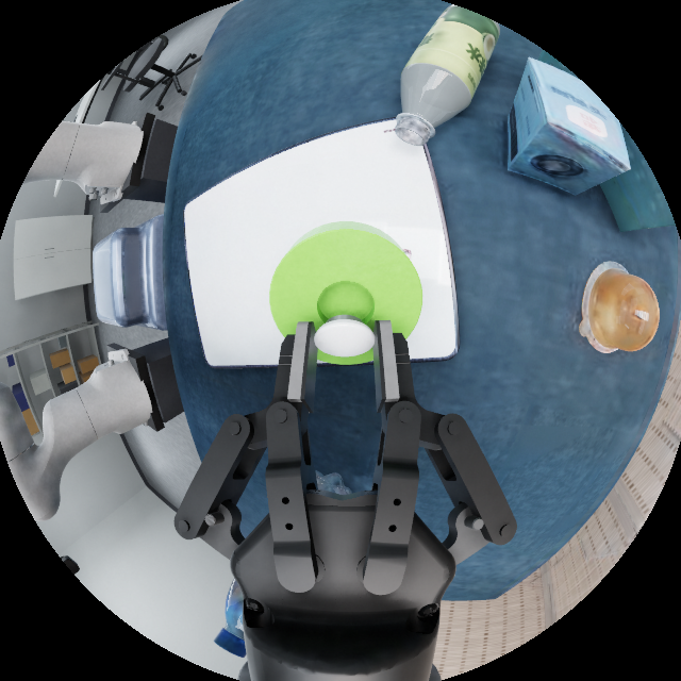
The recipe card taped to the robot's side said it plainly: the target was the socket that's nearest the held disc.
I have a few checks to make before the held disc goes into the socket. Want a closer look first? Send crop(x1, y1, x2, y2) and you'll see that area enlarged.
crop(290, 230, 410, 350)
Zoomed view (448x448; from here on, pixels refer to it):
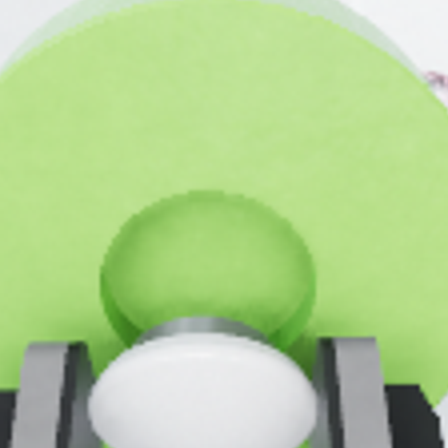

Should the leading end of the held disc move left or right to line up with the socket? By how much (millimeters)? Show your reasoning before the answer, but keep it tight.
Leading end at (203, 361), socket at (207, 289)
Gap along the axis ≈ 19.5 mm
Pushed straight in, it lands at (205, 287)
Its miss has a component of 2.8 px left
Scale that way ≈ 6.84 px/mm
Offset = 2.8 / 6.84 = 0.4 mm
Answer: right, 0.4 mm

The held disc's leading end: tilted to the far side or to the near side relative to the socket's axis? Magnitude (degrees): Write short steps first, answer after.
Leading end at (203, 361)
10 mm back along its center line: (203, 427)
If it were straight, that would be at (202, 407)
The difference has a component of 23.4 px to the far side
At about 6.47 px/mm, that's 23.4 / 6.47 = 3.6 mm
Its tail end leans asin(3.6 / 10) = 21° that way, so its leading end points to the near side
Answer: near side, 21°
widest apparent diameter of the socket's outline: 216 px
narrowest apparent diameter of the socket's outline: 185 px
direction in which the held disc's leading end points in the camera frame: [0.01, -0.85, 0.52]
